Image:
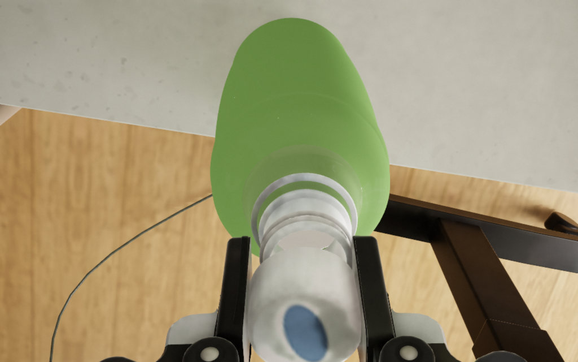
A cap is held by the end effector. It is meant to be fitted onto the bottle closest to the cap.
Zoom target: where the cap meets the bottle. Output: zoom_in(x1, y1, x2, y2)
zoom_in(190, 162, 390, 362)
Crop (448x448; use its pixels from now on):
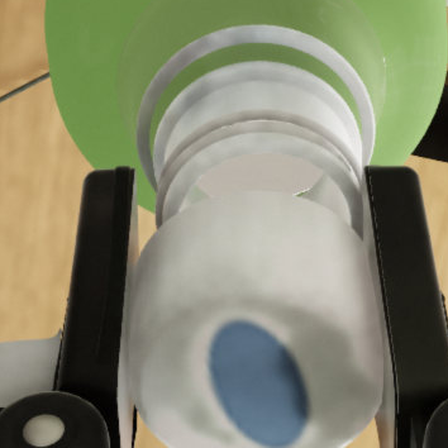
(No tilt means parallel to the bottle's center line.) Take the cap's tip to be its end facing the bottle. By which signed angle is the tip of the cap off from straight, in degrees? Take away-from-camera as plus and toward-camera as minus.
-5.4°
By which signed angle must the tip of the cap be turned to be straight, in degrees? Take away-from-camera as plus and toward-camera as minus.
+5.4°
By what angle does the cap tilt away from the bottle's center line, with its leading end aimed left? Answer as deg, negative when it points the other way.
-0.4
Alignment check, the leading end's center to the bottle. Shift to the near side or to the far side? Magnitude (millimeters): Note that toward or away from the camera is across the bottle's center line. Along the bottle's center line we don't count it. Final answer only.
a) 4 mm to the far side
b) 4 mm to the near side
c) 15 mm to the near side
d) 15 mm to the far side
b
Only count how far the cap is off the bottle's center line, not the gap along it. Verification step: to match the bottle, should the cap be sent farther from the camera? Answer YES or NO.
NO
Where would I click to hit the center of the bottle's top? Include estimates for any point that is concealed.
(264, 230)
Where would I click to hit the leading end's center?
(253, 288)
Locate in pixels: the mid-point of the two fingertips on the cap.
(251, 222)
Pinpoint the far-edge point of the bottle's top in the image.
(269, 316)
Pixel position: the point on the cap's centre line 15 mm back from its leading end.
(258, 374)
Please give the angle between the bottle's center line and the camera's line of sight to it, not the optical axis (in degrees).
32.3°
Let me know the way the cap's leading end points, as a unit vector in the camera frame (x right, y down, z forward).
[-0.01, -0.50, 0.87]
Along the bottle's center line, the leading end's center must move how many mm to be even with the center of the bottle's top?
6 mm
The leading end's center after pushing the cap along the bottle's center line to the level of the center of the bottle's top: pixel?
(252, 261)
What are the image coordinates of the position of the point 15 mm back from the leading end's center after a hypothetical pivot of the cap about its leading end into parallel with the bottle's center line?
(258, 364)
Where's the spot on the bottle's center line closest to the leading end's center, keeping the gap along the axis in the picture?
(266, 257)
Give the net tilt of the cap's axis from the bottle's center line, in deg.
5.5°
